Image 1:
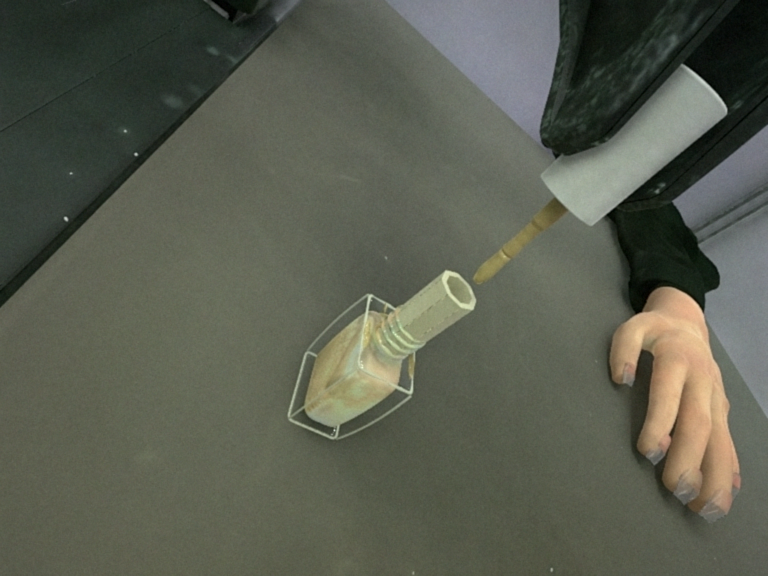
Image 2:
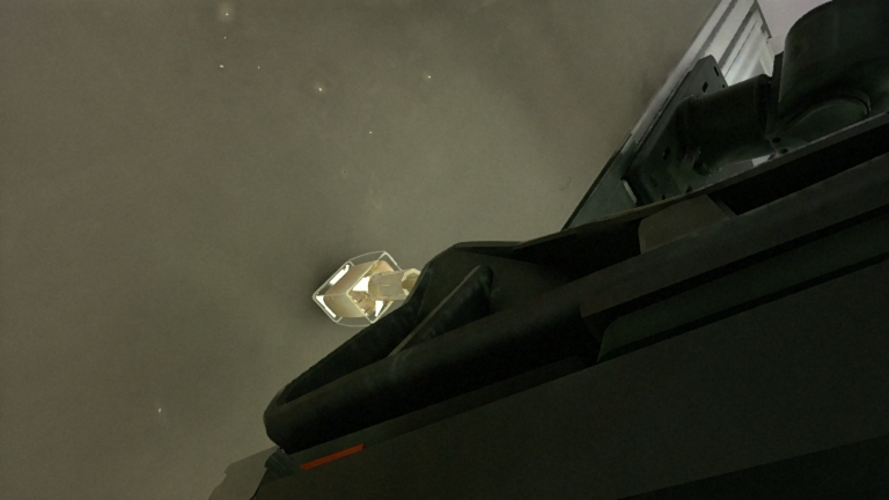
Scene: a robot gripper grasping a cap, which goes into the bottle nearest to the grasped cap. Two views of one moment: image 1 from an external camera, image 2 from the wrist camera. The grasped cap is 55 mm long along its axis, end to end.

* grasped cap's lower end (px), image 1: (476, 280)
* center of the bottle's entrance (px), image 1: (459, 289)
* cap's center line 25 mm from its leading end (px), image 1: (558, 207)
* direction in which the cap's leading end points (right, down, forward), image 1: [-0.58, 0.62, 0.53]
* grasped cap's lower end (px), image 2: (403, 283)
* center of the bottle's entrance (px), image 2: (414, 283)
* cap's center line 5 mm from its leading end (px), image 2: (410, 284)
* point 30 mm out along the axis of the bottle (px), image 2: (464, 277)
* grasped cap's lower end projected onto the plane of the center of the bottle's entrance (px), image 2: (400, 283)
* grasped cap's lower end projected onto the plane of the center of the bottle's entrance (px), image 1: (470, 285)
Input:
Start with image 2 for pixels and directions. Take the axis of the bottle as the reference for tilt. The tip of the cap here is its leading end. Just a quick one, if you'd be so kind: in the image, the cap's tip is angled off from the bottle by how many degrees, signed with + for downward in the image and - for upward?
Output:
-5°
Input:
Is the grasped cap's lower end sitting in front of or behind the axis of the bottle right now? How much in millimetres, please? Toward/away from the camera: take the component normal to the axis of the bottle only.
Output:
in front, 5.9 mm
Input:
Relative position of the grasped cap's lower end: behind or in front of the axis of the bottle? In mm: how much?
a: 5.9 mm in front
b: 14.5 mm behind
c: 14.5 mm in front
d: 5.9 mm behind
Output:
a
